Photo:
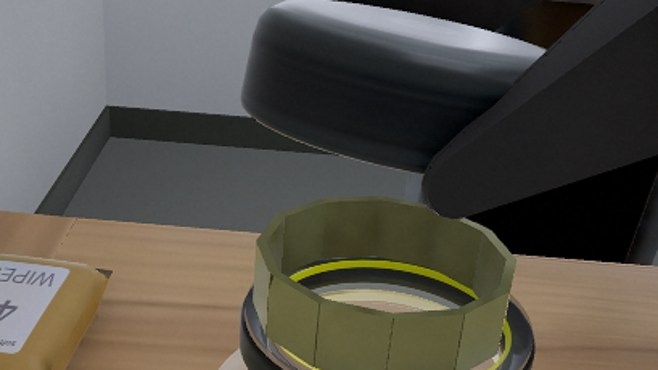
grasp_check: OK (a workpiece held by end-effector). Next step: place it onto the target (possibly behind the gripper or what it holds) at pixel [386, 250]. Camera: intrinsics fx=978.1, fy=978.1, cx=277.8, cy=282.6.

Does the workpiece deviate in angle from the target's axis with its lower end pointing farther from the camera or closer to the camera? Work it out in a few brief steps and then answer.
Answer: If it were straight, the workpiece would be seen about 70° from end-on
It's seen about 79° from end-on
Its top leans 79 - 70 = 9° farther from the camera, so its lower end points closer to the camera
Answer: closer
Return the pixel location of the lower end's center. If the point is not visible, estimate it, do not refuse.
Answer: (397,132)
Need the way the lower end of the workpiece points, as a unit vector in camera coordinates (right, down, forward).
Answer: [-0.18, 0.91, 0.36]
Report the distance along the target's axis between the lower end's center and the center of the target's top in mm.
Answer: 17.0 mm
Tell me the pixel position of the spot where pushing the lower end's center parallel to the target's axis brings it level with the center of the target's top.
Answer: (383,250)
